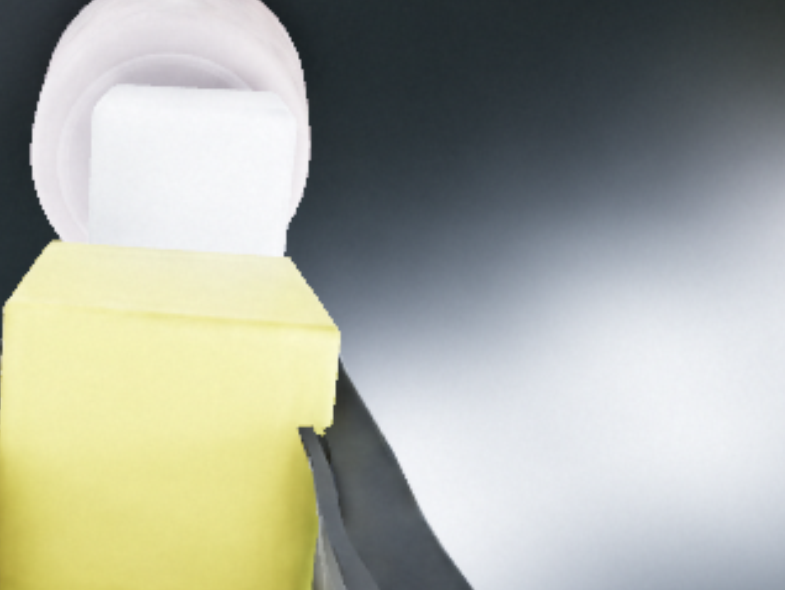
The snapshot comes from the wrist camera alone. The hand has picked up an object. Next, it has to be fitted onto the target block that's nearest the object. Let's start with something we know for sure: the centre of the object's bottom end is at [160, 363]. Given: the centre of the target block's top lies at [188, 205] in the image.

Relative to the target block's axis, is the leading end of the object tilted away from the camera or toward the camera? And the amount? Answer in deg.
away, 6 degrees
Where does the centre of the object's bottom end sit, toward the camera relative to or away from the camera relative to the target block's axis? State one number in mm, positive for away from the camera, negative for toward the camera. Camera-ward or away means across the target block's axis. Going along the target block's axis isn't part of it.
17.7
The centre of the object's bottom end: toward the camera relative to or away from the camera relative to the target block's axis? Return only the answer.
away
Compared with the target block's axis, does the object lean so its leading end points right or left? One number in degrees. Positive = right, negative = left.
-1
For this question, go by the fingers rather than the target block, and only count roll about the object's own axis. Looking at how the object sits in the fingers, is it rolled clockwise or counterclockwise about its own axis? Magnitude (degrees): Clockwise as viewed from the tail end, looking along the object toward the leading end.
clockwise, 7 degrees
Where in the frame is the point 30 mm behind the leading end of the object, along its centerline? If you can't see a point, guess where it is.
[158, 457]
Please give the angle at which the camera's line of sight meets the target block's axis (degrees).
15 degrees
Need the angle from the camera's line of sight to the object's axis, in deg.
20 degrees
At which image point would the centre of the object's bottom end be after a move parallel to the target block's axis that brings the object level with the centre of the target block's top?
[164, 302]
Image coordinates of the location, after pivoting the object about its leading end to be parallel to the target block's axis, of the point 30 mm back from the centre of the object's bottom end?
[152, 484]
